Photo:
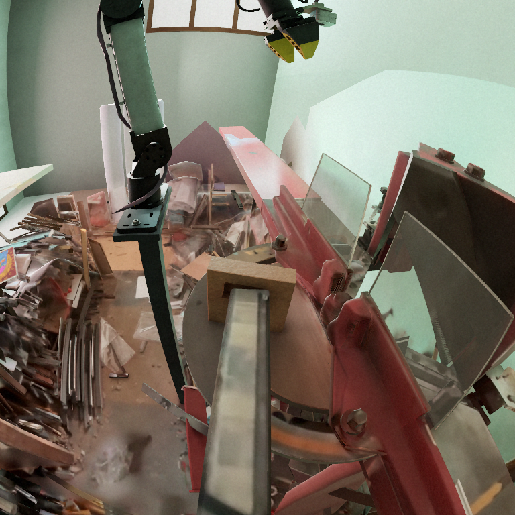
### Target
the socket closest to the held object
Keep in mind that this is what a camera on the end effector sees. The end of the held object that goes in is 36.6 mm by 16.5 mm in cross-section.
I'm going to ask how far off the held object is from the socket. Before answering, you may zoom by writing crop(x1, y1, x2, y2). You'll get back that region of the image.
crop(140, 250, 320, 430)
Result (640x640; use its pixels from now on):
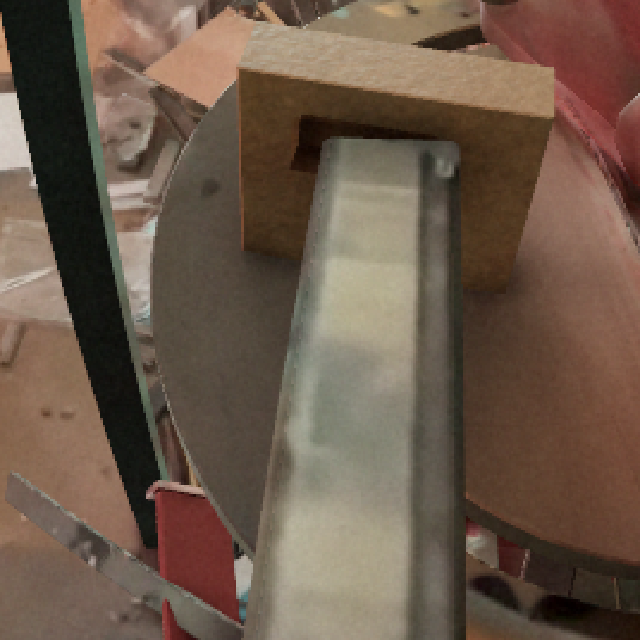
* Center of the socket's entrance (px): (365, 154)
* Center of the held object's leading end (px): (389, 163)
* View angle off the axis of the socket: 44°
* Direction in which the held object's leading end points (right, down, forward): [-0.04, -0.52, 0.85]
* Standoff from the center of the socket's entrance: 5 mm
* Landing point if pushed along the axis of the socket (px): (391, 149)
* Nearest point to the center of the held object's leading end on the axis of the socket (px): (362, 168)
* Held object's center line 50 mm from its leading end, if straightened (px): (358, 313)

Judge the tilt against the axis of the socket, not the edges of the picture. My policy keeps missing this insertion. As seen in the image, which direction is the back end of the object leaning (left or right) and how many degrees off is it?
Right, 8 degrees

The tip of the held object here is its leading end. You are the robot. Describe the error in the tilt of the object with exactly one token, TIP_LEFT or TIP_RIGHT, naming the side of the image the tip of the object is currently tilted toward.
TIP_LEFT

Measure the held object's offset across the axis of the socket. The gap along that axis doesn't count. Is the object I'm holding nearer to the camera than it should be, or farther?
It's nearer than it should be.

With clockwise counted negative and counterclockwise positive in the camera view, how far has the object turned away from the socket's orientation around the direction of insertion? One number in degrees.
+2°

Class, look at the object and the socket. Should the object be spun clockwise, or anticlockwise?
clockwise

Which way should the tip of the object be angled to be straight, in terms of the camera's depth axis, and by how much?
Toward the camera, 5°

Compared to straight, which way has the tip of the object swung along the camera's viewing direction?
Away from the camera
